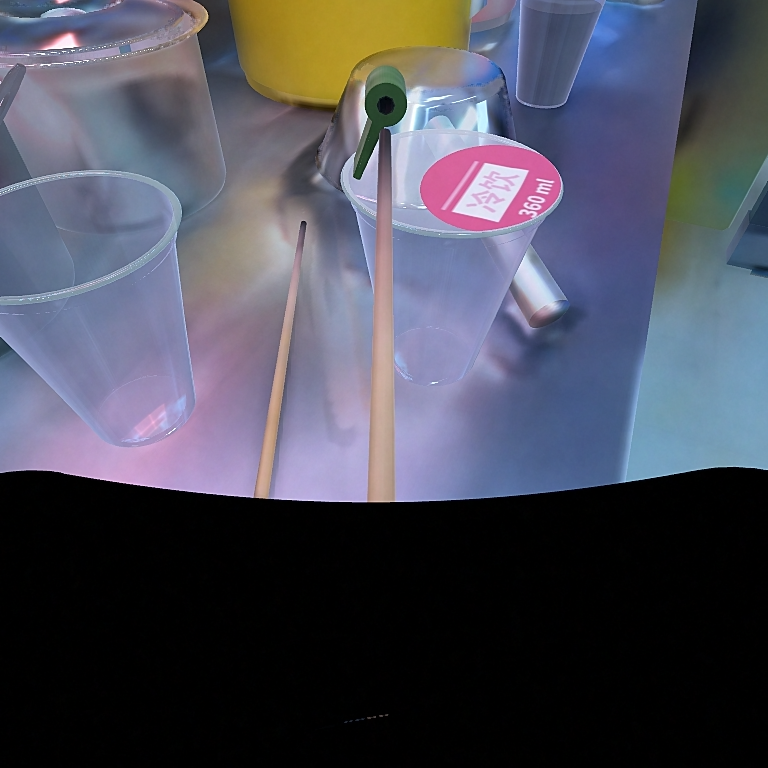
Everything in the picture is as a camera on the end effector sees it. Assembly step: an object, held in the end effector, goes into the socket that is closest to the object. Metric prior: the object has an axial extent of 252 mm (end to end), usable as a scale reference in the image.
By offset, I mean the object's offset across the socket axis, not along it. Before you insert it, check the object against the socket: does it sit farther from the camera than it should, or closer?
Farther
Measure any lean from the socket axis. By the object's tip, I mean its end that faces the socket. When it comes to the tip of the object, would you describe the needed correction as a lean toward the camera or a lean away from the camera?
Away
